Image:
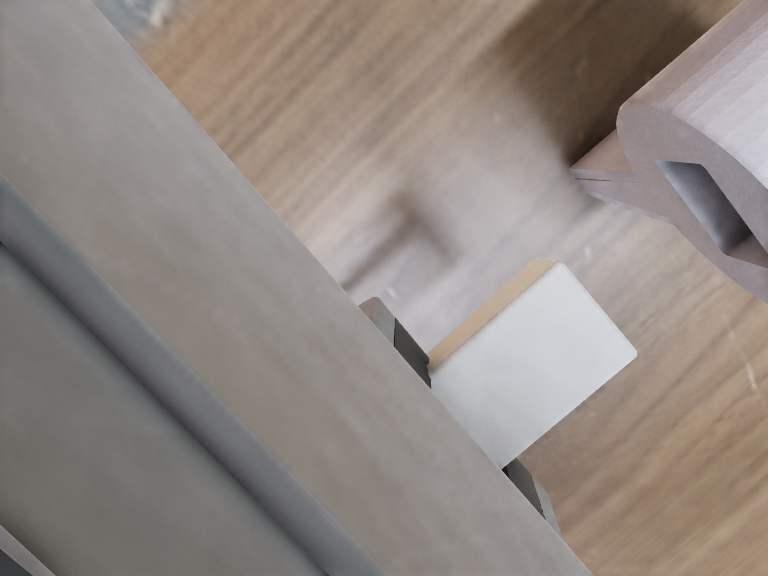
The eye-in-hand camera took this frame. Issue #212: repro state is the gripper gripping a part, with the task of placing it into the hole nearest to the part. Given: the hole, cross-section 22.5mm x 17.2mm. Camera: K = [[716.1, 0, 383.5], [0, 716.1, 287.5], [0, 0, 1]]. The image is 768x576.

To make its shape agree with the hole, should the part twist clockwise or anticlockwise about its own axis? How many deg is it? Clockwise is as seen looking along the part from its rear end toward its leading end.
Clockwise, 7 deg
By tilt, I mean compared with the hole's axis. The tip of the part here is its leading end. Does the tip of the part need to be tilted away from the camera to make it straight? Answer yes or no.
no
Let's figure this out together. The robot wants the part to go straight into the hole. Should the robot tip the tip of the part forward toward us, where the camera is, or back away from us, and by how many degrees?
Forward toward us, 4 degrees.
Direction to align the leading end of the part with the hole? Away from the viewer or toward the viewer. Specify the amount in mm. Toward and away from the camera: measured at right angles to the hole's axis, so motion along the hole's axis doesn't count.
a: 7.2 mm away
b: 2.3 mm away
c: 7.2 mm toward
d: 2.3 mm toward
d
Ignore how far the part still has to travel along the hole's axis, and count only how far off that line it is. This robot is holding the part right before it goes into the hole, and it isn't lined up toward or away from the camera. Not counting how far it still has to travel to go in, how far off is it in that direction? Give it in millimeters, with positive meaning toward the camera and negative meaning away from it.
-2.3 mm
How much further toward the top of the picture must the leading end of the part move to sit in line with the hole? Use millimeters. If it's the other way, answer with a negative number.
-2.3
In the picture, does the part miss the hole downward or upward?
It misses upward in the picture.
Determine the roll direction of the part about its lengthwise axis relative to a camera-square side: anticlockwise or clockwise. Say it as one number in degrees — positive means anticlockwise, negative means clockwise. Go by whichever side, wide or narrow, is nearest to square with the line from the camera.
-17
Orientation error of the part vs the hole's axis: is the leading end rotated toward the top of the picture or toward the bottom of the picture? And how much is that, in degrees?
Up, 1 deg
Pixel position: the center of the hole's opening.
(714, 213)
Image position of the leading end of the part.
(586, 302)
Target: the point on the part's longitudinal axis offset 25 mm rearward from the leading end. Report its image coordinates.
(477, 396)
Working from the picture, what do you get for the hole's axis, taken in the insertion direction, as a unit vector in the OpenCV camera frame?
[0.76, -0.65, -0.09]
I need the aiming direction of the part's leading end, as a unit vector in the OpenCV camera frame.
[0.75, -0.66, -0.02]
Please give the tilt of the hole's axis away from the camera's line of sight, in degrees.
73 deg
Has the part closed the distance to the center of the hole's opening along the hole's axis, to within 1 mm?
No
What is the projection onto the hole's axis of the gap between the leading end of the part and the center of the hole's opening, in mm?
25.2 mm
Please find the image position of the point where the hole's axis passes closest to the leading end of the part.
(596, 311)
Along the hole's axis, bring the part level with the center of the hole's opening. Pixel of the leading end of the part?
(701, 206)
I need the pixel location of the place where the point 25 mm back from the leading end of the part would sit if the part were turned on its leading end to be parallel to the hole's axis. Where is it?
(475, 393)
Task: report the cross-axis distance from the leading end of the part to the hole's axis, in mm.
3.2 mm
